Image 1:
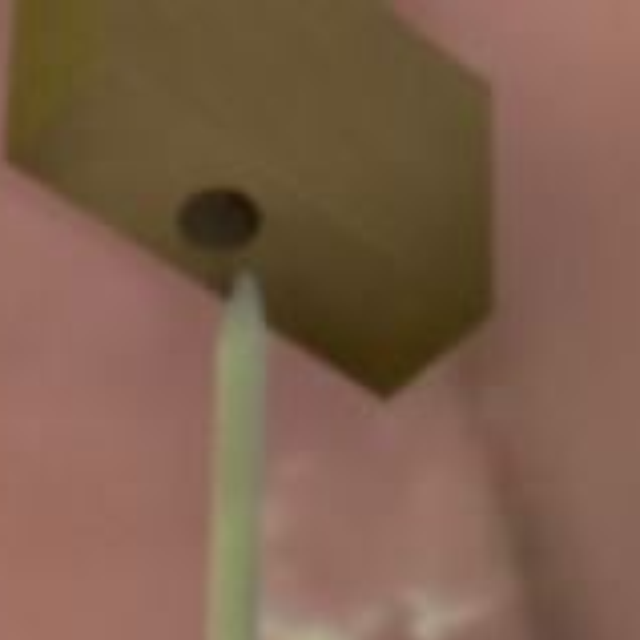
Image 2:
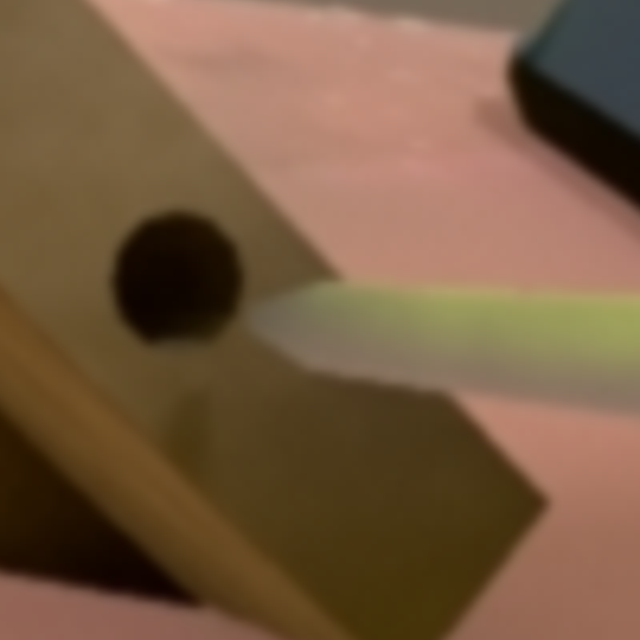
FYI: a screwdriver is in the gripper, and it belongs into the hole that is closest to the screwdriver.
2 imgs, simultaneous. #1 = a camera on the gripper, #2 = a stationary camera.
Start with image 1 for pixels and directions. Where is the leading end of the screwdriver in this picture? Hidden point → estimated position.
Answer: (245, 278)
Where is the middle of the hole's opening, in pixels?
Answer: (219, 220)
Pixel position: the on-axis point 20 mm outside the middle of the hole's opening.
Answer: (212, 395)
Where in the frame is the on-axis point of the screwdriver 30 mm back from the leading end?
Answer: (235, 556)
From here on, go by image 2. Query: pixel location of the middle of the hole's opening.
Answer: (178, 281)
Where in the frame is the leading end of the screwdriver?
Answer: (261, 318)
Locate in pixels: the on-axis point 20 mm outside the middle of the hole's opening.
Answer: (368, 282)
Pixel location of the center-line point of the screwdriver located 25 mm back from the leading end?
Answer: (561, 351)
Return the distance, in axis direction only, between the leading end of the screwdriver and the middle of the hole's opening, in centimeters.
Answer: 0.51 cm
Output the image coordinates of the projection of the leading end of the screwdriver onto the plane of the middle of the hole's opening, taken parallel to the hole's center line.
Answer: (218, 316)
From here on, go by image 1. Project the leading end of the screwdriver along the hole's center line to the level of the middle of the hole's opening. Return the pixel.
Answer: (246, 235)
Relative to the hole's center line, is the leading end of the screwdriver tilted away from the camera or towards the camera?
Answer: towards
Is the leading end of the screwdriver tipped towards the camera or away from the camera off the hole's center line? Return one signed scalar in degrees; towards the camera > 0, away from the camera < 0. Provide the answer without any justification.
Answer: 1.7
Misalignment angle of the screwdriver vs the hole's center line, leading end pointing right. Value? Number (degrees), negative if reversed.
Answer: -0.1
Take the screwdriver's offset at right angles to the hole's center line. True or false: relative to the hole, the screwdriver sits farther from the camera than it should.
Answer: True
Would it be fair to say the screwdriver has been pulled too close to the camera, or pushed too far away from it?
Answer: pushed
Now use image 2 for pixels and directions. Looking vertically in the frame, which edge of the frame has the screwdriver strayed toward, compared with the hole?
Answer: The bottom edge
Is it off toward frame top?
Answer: No
